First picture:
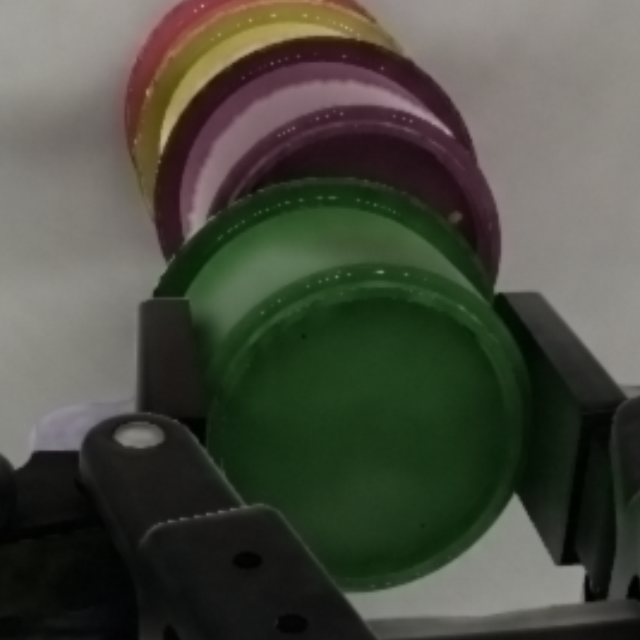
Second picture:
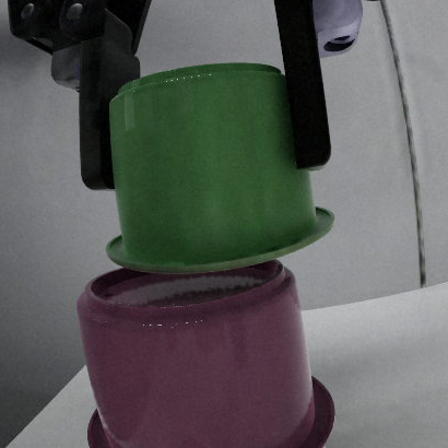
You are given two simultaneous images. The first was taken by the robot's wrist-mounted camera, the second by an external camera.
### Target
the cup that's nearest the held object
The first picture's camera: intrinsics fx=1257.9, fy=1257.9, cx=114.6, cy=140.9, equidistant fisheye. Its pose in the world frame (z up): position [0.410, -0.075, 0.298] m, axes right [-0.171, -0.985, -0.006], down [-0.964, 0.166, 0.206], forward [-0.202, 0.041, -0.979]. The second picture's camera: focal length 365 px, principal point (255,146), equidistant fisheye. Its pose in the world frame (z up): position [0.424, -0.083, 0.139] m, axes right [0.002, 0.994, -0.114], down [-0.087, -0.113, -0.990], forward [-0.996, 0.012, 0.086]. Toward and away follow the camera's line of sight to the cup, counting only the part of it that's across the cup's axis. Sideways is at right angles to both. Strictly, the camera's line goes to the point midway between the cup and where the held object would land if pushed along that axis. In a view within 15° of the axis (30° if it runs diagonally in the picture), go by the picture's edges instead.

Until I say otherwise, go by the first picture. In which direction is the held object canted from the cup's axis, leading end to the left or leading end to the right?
left
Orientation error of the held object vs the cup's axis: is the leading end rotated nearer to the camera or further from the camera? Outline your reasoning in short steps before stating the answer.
Leading end at (322,358)
30 mm back along its center line: (359,424)
If it were straight, that would be at (357,445)
The difference has a component of 17.0 px nearer to the camera
At about 6.95 px/mm, that's 17.0 / 6.95 = 2.4 mm
Its tail end leans asin(2.4 / 30) = 5° that way, so its leading end points further from the camera
Final answer: further
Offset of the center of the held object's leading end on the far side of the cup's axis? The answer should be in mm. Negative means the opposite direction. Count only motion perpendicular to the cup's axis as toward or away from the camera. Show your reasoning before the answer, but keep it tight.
The first picture: leading end at (322,358), cup at (356,263)
The second picture: leading end at (220,236), cup at (183,274)
Let g be the gap along the axis, d the offset away from the first picture's camera, and s the offset to the right in the first picture
s ≈ -10.9 mm
In the first picture it looks 9.6 mm out along the axis: 0.35 g + 0.93 d + 0.08 s = 9.6
In the second picture it looks 7.9 mm out along the axis: 0.97 g + 0.24 d - 0.02 s = 7.9
Solving: g = 5.7 mm, d = 9.1 mm
Final answer: 9.1
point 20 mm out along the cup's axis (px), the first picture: (382,307)
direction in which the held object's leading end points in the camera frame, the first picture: [0.00, -0.11, 0.99]
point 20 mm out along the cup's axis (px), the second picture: (171,181)
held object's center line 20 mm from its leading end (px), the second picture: (208,154)
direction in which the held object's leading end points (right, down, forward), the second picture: [0.13, 0.99, 0.01]
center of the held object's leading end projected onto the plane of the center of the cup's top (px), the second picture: (223,259)
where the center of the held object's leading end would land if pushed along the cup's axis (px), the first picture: (316,344)
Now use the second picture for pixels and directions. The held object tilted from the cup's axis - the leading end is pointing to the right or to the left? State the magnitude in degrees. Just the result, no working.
right, 2°
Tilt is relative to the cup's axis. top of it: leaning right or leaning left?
left
